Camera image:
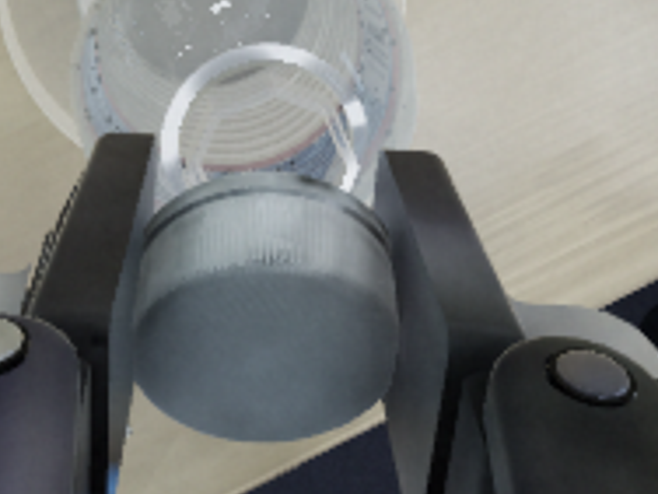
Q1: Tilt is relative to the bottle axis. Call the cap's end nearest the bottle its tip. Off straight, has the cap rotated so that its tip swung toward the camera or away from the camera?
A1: Toward the camera
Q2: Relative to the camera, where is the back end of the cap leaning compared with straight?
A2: Away from the camera
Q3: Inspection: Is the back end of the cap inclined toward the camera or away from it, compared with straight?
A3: The back end is inclined 19° away from the camera.
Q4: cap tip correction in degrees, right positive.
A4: -10
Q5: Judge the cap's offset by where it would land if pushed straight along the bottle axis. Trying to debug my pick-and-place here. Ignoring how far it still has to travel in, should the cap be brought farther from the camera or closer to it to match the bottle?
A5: Closer
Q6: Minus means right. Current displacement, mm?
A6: 4.2 mm
